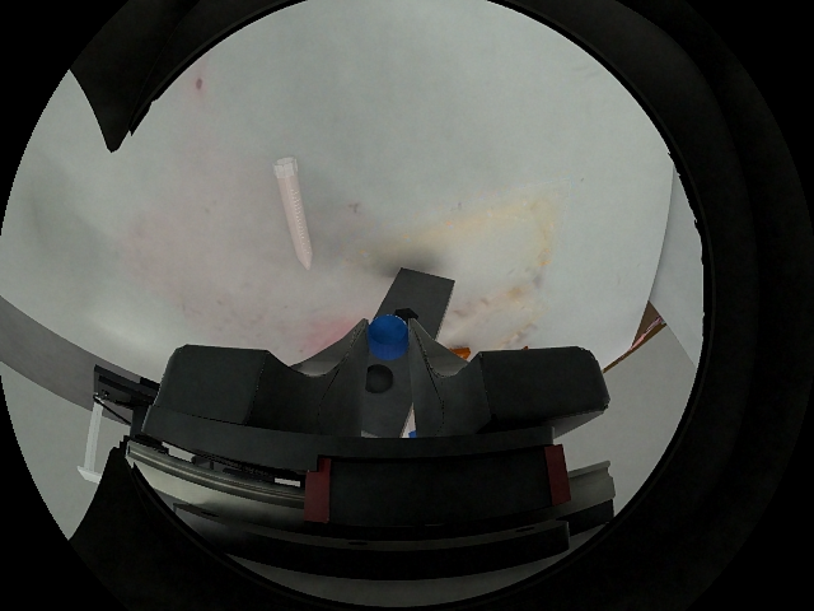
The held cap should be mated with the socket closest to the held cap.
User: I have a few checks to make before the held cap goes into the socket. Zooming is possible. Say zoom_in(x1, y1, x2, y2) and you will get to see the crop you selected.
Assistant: zoom_in(310, 320, 450, 460)
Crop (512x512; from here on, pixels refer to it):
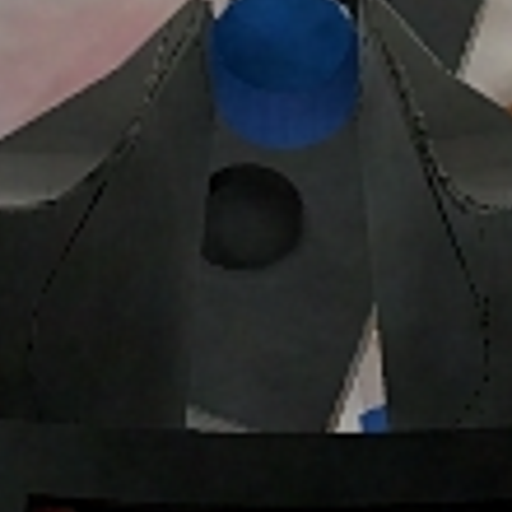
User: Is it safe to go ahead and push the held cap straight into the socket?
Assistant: Not yet. Shift the held cap 10 mm left and 8 mm away from the camera. Then push it straight in.
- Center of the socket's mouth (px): [244, 216]
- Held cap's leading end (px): [286, 85]
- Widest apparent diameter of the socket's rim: 120 px
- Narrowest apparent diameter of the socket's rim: 106 px
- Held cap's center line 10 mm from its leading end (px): [283, 46]
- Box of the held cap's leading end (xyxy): [214, 27, 358, 148]
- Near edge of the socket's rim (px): [251, 270]
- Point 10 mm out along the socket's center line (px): [240, 193]
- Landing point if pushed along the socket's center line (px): [300, 245]
